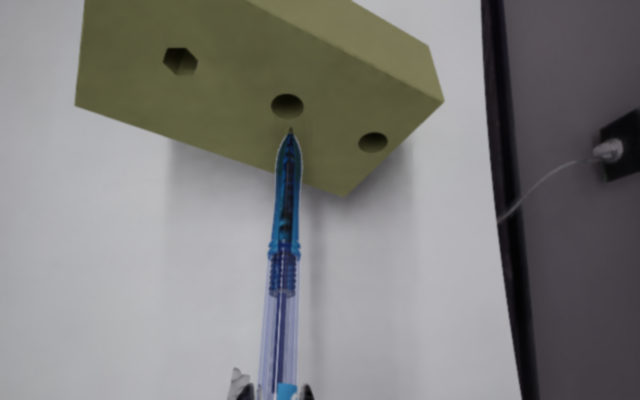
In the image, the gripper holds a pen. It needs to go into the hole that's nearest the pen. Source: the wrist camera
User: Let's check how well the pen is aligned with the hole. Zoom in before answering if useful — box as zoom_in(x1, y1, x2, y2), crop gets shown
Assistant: zoom_in(220, 80, 350, 210)
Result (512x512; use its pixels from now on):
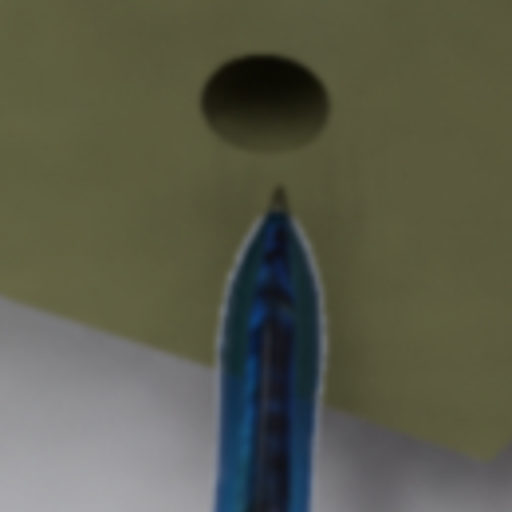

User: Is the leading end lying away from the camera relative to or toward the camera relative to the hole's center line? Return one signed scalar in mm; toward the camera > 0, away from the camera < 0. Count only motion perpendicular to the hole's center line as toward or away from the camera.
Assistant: -3.7

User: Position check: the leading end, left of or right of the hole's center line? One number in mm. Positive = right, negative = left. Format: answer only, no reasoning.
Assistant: 1.8

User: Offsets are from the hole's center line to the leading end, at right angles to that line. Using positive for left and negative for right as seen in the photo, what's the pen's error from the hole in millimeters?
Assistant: -1.8 mm
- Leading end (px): (280, 186)
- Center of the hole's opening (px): (265, 106)
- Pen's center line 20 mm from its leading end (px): (271, 343)
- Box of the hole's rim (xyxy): [201, 54, 329, 154]
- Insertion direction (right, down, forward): [-0.01, -0.81, 0.58]
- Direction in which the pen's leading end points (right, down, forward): [0.00, -0.82, 0.57]
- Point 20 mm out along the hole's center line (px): (258, 252)
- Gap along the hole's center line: 7.3 mm
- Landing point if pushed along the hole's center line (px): (282, 135)
